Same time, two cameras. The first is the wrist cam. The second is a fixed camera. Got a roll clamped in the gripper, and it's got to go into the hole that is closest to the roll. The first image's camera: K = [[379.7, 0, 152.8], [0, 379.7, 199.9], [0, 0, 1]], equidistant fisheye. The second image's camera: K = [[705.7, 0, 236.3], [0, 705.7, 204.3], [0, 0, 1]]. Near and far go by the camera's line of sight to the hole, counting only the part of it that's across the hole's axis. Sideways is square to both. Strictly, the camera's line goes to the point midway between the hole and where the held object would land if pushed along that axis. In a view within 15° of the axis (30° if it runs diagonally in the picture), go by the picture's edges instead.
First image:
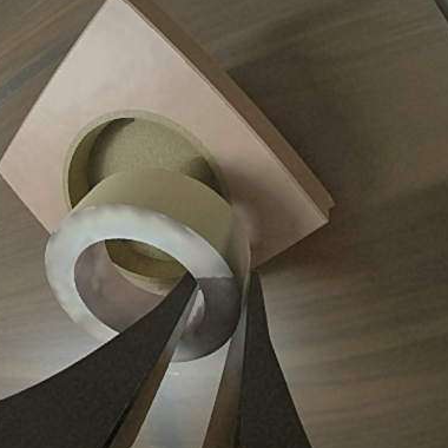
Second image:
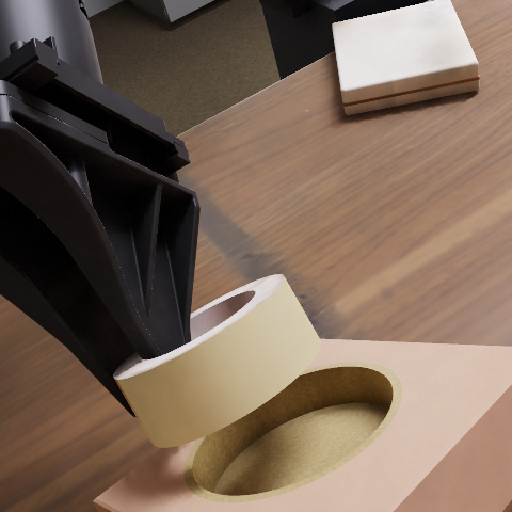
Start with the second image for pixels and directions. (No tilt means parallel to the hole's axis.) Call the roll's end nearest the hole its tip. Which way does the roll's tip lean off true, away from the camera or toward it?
Toward

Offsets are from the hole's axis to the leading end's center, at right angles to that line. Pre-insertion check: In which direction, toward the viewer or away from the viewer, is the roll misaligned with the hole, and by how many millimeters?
Away from the viewer, 15 mm

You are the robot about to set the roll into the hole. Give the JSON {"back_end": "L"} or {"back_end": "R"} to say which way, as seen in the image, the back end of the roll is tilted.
{"back_end": "L"}

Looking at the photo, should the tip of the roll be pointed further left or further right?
It should be pointed further left.

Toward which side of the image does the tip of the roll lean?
Right

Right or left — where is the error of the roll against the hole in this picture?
Left
